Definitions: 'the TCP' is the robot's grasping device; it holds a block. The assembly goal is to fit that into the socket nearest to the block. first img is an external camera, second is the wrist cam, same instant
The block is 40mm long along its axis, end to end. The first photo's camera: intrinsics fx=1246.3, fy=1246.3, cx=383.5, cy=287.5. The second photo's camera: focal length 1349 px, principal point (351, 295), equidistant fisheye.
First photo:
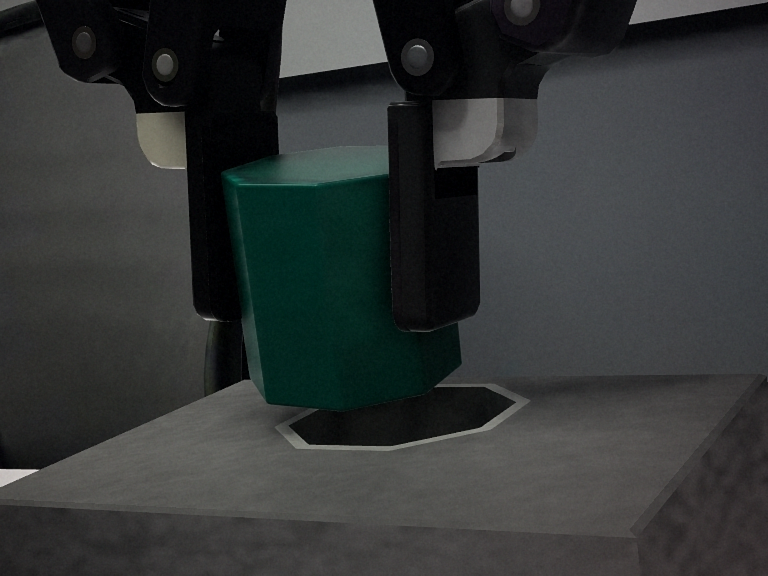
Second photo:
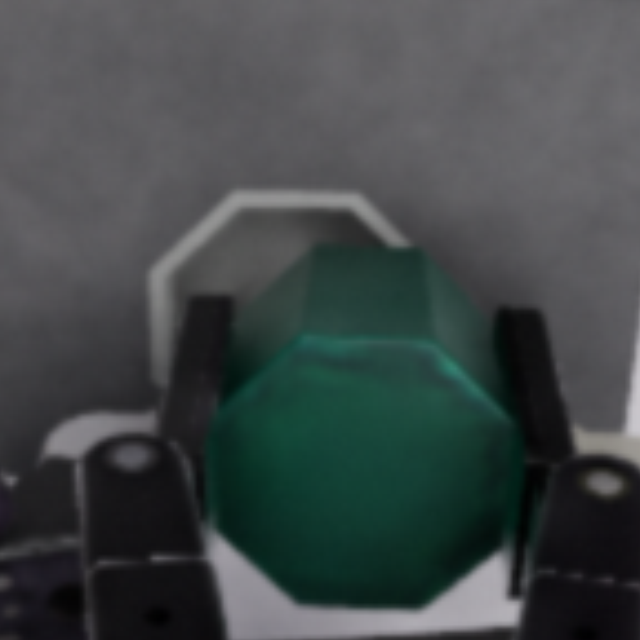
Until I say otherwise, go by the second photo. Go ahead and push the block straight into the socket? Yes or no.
No. Swing the block's back end 4 degrees right and 6 degrees farther from the camera, pivoting on its leading end. Move the block 9.7 mm left and 3.9 mm closer to the camera. Then guide it straight in.
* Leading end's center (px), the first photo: (355, 372)
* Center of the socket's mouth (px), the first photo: (401, 414)
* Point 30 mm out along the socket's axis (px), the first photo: (380, 250)
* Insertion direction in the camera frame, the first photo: [0.13, 0.98, 0.14]
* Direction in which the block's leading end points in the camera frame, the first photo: [0.10, 0.96, 0.27]
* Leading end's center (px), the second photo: (362, 364)
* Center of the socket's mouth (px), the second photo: (293, 327)
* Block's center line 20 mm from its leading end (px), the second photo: (361, 419)
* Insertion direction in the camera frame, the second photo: [-0.07, -0.41, 0.91]
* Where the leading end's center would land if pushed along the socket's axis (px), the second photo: (359, 343)
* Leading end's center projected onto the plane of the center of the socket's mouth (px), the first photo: (360, 410)
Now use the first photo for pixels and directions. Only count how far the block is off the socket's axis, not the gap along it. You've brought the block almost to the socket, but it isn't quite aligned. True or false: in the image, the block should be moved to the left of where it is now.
False
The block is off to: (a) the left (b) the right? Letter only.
a
